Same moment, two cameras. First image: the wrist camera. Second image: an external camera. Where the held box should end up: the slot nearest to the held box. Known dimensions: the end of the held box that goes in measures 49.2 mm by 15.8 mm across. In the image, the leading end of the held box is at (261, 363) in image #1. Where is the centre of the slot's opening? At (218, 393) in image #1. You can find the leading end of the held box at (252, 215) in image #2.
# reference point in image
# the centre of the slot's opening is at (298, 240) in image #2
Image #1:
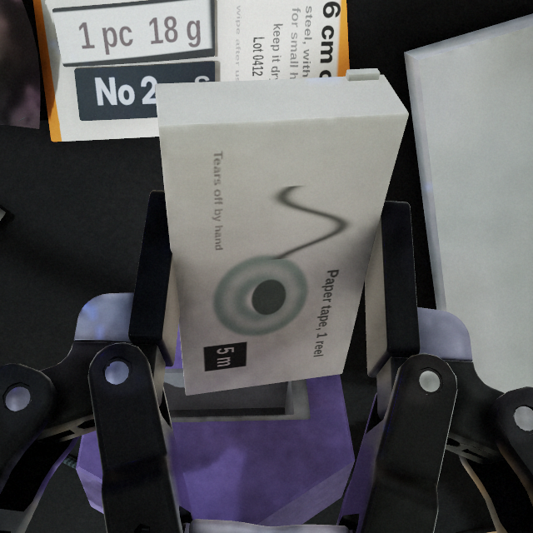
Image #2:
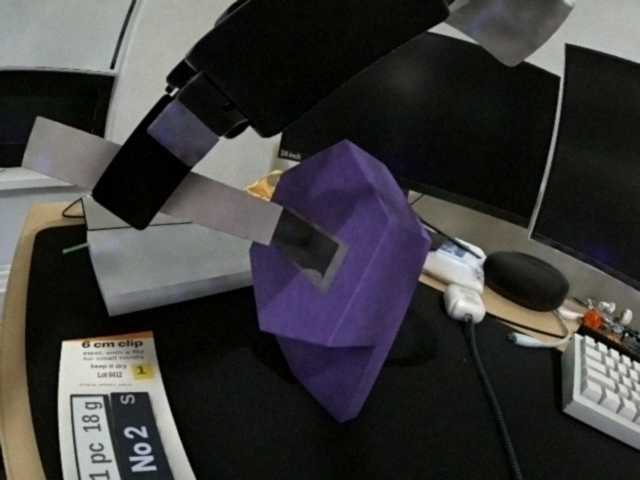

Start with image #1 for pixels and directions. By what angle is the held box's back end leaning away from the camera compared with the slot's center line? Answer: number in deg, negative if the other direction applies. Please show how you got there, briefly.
If it were straight, the held box would be seen about 35° from end-on
It's seen about 34° from end-on
Its back end leans 35 - 34 = 1° toward the camera, so its leading end points away from the camera
So: -1
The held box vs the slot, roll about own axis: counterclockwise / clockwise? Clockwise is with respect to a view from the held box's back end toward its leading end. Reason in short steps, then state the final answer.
Across its leading end, its midline runs from (183, 374) to (336, 353)
Matched to the slot, that would run from (183, 365) to (338, 362)
So it's rolled about 8° counterclockwise
So: Counterclockwise
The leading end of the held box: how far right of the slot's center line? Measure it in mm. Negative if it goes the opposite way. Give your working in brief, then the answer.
Leading end at (261, 363), slot at (218, 393)
Gap along the axis ≈ 19.2 mm
Pushed straight in, it lands at (258, 396)
Its miss has a component of 40.5 px right
Scale that way ≈ 2.95 px/mm
Offset = 40.5 / 2.95 = 13.7 mm
So: 13.7
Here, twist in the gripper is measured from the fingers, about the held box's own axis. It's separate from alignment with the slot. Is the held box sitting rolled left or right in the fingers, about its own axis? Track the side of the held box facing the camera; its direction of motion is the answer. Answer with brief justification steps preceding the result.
Across its leading end, its midline runs from (183, 374) to (336, 353)
Square in the fingers, that would run from (183, 359) to (338, 368)
So it's rolled about 13° right
So: Right
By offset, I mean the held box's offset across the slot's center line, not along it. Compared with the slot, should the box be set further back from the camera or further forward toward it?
Further back
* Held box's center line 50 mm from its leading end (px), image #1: (270, 251)
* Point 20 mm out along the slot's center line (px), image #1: (218, 358)
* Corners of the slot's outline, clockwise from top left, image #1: (144, 373), (290, 370), (294, 414), (140, 418)
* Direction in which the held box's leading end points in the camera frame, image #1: [-0.05, 0.69, 0.72]
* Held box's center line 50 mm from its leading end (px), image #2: (145, 178)
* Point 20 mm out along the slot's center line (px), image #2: (260, 228)
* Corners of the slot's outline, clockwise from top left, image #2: (282, 206), (339, 244), (320, 284), (269, 237)
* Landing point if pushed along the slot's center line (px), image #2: (286, 226)
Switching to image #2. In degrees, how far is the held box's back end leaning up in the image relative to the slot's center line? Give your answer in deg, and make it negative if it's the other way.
1
